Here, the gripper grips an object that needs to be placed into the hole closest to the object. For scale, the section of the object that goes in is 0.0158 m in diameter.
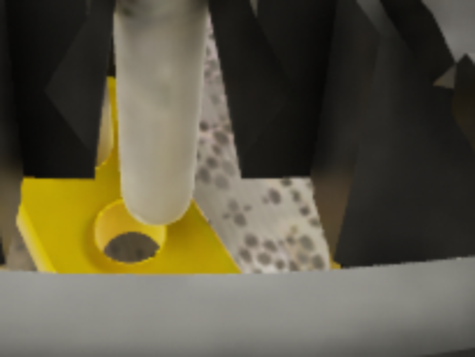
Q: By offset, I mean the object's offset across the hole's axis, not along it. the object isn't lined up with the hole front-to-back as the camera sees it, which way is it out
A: back, away from the camera
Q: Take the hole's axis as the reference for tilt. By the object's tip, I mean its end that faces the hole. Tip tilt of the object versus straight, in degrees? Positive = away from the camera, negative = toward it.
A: -13°
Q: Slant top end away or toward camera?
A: toward
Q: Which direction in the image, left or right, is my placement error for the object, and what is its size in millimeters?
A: Right, 6.3 mm
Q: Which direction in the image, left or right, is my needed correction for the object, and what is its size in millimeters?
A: Left, 6.3 mm
